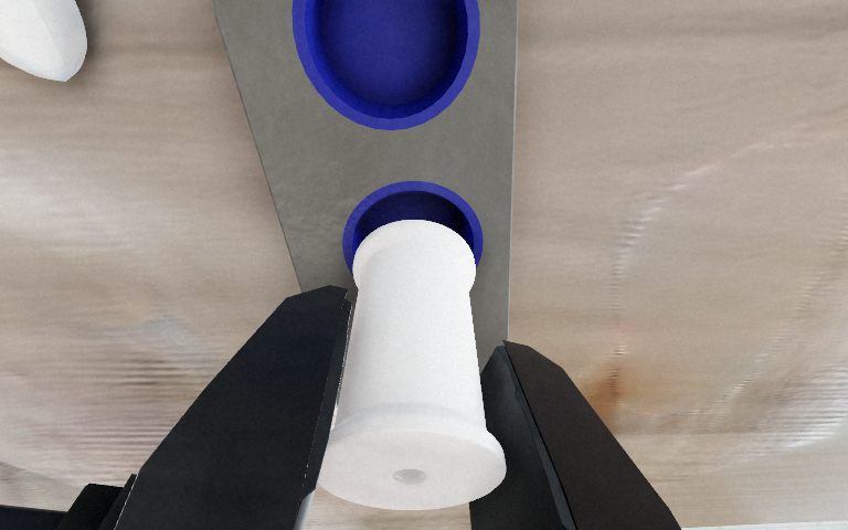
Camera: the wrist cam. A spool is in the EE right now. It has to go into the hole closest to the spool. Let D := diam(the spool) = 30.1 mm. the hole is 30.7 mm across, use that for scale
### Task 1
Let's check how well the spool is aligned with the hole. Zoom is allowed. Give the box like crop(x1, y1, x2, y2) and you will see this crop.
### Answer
crop(210, 60, 680, 530)
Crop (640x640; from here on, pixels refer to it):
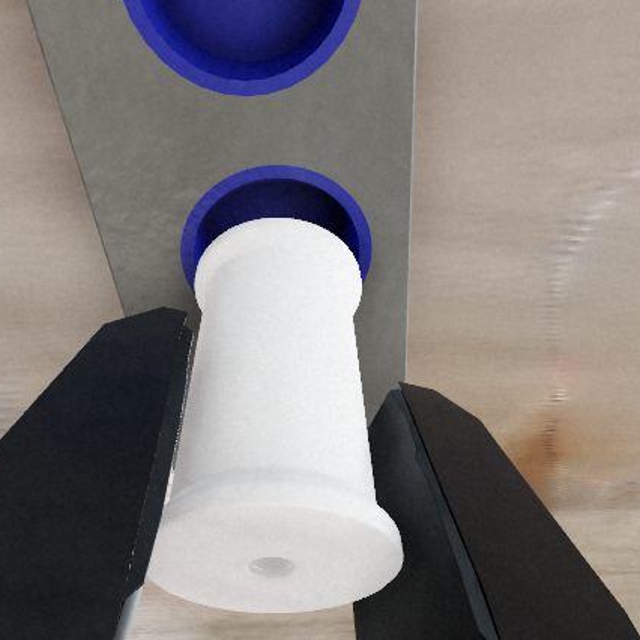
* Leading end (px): (278,285)
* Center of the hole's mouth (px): (277,256)
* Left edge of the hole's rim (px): (194,261)
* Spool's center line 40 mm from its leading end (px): (273,492)
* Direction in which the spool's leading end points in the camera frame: [0.00, -0.65, 0.76]
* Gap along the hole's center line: 3.5 mm
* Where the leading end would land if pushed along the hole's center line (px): (277,275)
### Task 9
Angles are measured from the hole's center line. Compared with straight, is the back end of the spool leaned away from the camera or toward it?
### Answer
Away from the camera
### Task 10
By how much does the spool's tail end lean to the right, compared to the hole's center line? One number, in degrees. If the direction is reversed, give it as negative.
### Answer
-3
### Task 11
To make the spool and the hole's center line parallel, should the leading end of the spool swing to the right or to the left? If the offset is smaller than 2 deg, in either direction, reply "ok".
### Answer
Left
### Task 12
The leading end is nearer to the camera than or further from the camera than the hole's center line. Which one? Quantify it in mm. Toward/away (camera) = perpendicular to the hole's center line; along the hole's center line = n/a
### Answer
Further, 4.0 mm
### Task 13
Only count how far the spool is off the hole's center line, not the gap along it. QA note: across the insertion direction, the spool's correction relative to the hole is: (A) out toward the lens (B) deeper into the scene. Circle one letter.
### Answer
A
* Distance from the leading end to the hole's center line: 4.0 mm
